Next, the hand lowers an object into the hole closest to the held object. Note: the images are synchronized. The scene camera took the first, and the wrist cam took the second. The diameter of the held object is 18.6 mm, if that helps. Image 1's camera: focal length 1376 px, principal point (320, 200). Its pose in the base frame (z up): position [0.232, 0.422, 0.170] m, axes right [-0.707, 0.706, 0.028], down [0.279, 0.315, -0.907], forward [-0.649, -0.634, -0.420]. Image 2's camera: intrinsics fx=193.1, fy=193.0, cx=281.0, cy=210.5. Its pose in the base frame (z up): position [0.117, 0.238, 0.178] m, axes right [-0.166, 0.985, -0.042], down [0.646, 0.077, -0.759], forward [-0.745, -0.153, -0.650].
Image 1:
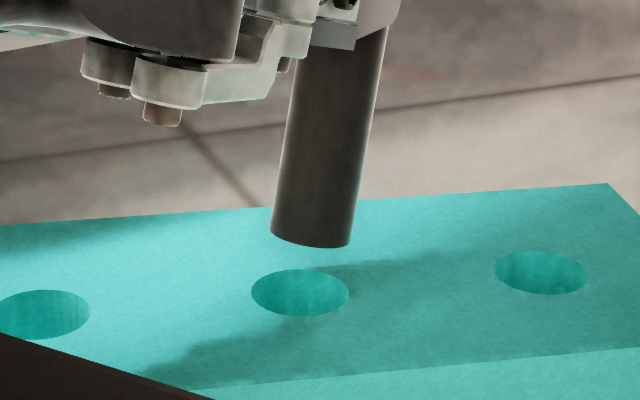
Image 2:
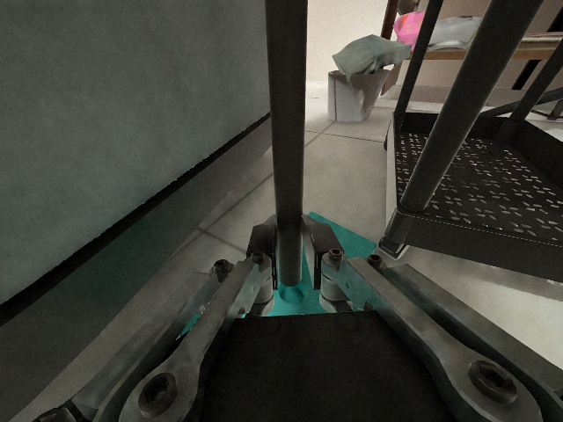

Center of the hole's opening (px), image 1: (300, 292)
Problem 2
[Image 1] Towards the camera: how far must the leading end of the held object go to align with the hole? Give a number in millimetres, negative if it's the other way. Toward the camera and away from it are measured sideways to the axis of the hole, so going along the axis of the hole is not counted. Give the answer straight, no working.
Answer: 4
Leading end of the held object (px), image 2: (290, 277)
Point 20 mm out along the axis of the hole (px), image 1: (301, 213)
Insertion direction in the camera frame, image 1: [-0.03, 0.91, 0.42]
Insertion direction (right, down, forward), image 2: [0.04, 0.76, 0.65]
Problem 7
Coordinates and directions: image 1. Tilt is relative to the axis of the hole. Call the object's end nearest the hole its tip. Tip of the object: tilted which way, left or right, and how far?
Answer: 7.9° to the left
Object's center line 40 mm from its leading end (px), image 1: (339, 63)
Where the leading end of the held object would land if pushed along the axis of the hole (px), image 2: (290, 285)
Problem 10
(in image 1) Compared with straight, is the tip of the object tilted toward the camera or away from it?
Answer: The tip is tilted 10.3° toward the camera.
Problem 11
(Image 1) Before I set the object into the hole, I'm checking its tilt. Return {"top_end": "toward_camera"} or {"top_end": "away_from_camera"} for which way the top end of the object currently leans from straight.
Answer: {"top_end": "away_from_camera"}
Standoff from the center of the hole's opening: 12 mm
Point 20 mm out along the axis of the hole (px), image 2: (291, 277)
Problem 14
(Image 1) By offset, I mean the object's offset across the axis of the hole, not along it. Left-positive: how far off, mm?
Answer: -2 mm
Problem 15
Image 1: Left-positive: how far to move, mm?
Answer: 2 mm
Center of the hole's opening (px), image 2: (291, 290)
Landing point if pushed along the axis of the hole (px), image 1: (308, 283)
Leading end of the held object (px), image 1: (309, 235)
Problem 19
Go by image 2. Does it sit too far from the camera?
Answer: Yes.
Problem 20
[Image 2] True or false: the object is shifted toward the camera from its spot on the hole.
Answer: False
